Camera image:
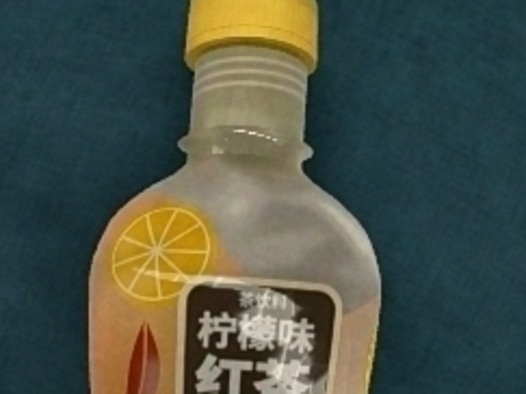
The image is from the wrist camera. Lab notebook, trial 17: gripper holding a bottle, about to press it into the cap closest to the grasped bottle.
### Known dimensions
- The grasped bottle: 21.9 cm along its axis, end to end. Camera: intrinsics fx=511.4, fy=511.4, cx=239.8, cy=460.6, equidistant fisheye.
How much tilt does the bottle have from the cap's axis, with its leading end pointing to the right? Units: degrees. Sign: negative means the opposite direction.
1

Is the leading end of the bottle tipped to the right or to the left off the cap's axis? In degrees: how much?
Right, 1 degree

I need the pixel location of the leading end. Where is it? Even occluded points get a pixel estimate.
(251,69)

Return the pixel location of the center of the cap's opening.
(250,63)

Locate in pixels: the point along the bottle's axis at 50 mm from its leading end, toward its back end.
(236,270)

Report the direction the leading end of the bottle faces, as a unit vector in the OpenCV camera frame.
[0.07, -0.94, -0.34]

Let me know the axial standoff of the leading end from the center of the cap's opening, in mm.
2.4 mm

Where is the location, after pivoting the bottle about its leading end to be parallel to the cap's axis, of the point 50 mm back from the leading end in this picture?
(241,271)

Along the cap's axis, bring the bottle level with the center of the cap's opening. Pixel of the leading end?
(251,60)
